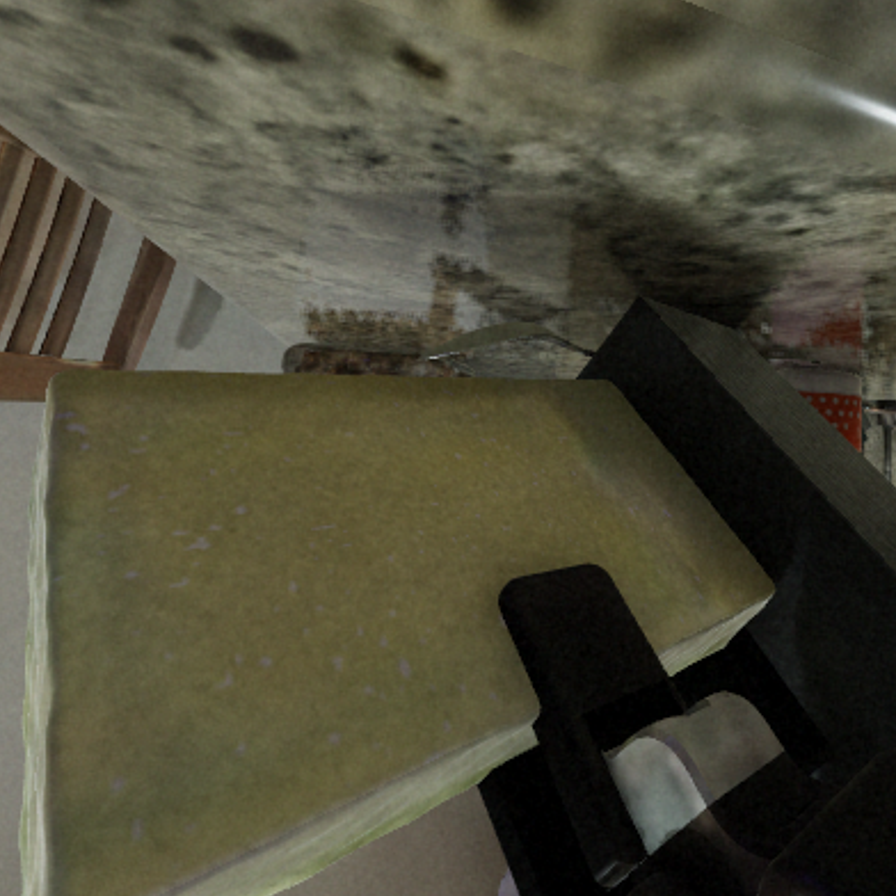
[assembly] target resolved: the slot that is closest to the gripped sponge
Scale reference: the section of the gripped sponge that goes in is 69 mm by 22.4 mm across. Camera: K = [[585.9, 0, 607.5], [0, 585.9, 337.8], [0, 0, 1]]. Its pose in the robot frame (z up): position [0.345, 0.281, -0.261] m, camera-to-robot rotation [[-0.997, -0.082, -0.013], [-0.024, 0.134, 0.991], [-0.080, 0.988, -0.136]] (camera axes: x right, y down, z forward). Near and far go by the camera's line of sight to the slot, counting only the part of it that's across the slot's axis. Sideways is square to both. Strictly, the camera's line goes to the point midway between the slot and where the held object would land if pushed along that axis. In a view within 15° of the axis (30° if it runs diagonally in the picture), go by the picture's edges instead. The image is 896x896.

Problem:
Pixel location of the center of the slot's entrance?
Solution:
(688, 627)
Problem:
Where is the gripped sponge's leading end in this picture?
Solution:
(663, 499)
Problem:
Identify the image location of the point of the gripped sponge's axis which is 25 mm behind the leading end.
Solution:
(594, 513)
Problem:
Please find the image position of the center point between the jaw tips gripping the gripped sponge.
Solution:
(522, 620)
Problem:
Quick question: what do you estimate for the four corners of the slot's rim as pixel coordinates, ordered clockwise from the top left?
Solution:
(638, 476), (836, 755), (752, 817), (584, 537)
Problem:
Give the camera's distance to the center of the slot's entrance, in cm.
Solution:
16.0 cm
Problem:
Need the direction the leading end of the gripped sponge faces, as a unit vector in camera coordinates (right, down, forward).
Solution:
[0.69, 0.07, 0.72]
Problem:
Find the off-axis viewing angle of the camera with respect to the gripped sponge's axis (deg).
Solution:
39.1
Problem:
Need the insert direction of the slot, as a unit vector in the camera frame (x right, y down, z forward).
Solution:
[0.63, 0.16, 0.76]
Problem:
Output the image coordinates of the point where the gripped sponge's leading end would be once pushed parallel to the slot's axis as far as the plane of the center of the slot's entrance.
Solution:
(668, 498)
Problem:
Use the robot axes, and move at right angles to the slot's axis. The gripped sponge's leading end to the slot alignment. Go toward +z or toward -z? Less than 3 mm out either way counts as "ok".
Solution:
+z
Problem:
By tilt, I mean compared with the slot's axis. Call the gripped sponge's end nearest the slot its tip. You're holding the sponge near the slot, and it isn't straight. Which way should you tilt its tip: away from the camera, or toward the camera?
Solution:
away
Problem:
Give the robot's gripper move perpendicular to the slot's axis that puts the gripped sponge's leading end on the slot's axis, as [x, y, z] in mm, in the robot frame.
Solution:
[-6.3, -5.4, 29.4]
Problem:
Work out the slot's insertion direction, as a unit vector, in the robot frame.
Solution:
[-0.65, 0.76, 0.00]
